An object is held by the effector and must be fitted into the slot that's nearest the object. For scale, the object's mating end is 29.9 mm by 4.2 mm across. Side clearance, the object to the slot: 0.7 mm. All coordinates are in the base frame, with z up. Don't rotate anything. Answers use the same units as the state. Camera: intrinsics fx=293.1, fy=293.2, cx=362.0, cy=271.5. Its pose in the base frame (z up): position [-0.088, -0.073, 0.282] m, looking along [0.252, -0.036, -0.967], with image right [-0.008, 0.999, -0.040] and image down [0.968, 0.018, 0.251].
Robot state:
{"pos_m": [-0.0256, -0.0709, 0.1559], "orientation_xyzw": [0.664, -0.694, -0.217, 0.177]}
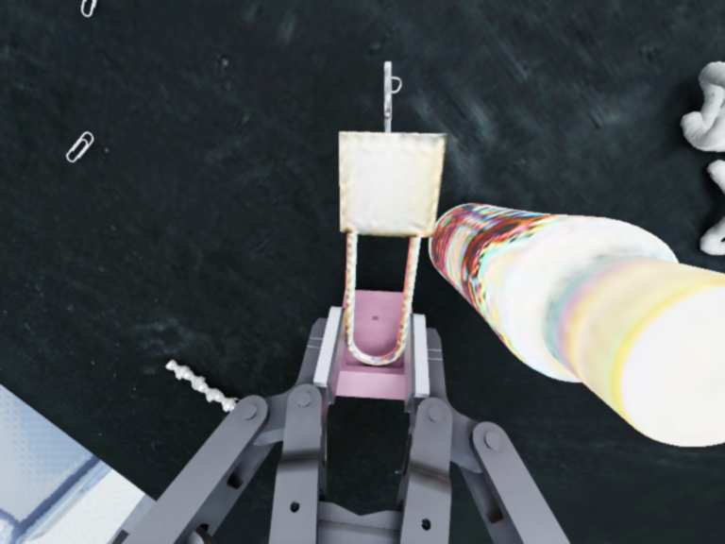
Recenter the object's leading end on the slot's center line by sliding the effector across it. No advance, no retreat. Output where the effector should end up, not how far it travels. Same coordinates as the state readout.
[-0.0270, -0.0706, 0.1512]
